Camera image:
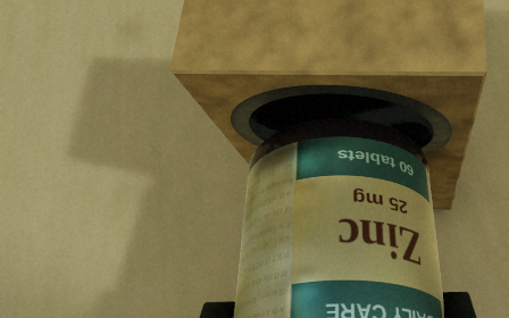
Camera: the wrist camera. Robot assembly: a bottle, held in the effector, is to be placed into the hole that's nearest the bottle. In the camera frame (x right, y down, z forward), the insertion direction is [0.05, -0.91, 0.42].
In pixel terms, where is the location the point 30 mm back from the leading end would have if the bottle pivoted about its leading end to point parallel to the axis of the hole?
(330,279)
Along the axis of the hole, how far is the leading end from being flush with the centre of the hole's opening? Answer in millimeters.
6.0 mm
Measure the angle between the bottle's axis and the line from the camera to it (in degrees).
59°
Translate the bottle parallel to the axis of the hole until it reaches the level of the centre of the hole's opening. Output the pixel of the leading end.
(340,141)
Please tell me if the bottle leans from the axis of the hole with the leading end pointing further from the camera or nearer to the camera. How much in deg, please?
Further, 13°
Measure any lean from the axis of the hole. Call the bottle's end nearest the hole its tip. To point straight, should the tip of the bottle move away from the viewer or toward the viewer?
toward
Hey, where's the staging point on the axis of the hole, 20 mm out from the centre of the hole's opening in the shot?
(336,207)
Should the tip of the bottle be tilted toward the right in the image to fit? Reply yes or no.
yes
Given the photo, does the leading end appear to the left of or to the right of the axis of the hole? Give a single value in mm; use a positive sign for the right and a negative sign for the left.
-0.1
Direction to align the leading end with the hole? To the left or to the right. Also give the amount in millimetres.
Right, 0.1 mm
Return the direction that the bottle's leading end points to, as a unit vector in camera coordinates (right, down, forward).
[-0.02, -0.79, 0.61]
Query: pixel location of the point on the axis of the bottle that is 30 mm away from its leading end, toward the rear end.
(339,272)
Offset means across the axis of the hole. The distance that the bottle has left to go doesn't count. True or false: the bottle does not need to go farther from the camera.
True
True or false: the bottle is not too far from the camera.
False
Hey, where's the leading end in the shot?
(338,162)
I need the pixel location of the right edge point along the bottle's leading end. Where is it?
(422,163)
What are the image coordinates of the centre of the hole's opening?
(341,131)
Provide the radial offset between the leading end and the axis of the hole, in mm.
7.3 mm
